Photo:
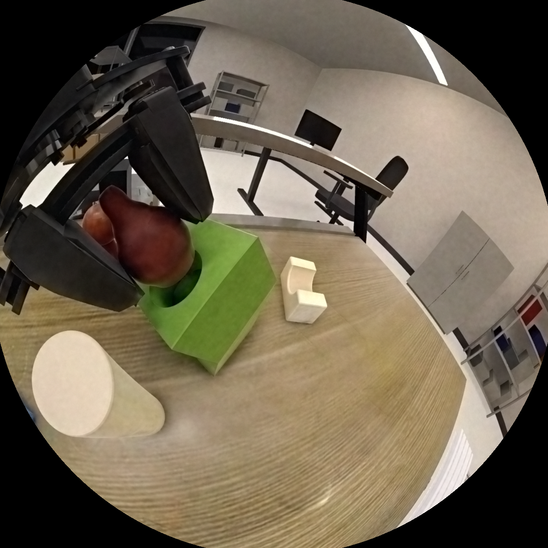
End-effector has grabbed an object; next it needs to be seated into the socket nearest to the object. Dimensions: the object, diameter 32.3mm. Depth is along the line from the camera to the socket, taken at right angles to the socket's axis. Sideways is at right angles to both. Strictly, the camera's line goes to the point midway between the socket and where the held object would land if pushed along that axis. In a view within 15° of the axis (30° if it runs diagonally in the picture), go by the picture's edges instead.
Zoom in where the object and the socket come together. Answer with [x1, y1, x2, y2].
[70, 150, 240, 320]
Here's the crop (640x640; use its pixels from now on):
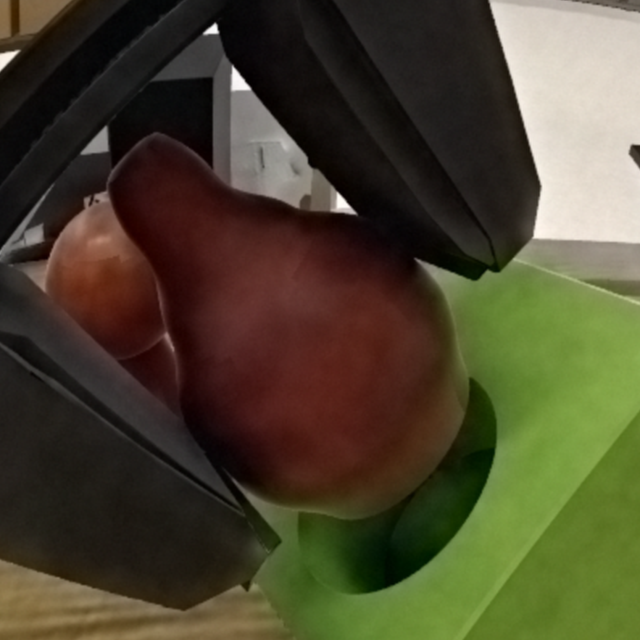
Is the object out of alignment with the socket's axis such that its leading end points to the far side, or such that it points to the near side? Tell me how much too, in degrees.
0.9 degrees to the near side
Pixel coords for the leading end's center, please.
(385, 427)
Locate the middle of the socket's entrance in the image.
(388, 473)
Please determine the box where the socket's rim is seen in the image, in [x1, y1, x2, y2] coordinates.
[297, 369, 496, 594]
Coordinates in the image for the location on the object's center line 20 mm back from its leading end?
(280, 324)
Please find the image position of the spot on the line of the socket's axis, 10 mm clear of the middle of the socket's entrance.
(340, 430)
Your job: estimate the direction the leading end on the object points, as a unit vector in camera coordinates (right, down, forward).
[0.24, 0.51, 0.83]
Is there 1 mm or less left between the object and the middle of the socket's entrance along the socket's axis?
no
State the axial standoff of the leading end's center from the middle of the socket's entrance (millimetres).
5
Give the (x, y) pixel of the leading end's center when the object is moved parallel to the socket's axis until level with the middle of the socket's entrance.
(409, 451)
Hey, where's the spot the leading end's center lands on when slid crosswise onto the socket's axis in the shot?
(363, 451)
